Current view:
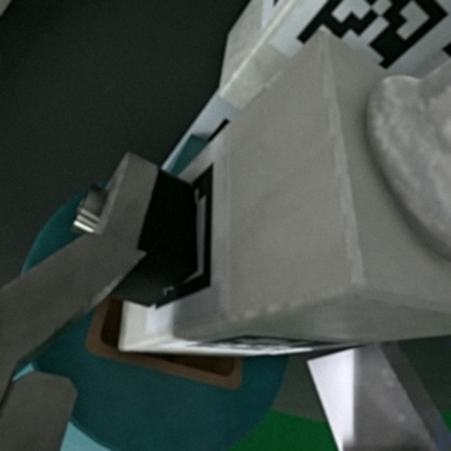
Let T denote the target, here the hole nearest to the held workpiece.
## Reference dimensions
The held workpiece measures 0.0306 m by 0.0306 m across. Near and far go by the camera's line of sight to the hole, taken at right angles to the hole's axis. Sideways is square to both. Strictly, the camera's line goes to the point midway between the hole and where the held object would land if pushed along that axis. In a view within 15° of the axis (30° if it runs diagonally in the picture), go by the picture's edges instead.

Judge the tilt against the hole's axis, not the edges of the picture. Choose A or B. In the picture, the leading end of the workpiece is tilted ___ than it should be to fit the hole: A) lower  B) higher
B
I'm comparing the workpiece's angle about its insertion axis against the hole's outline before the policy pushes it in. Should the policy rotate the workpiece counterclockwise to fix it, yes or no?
No.
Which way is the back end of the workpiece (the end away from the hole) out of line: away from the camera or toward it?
Toward it
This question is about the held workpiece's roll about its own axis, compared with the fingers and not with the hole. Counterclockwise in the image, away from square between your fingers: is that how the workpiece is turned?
Yes
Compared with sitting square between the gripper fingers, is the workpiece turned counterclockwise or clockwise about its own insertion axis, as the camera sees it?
Counterclockwise
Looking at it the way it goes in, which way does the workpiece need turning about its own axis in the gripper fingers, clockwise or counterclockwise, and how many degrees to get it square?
10.9° clockwise
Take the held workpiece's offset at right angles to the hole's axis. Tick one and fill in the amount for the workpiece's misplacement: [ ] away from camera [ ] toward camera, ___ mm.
Toward camera, 2 mm
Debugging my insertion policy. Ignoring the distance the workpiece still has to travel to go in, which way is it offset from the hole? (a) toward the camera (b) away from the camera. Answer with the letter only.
a
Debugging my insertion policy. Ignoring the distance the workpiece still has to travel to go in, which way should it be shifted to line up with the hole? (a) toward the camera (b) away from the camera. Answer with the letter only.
b
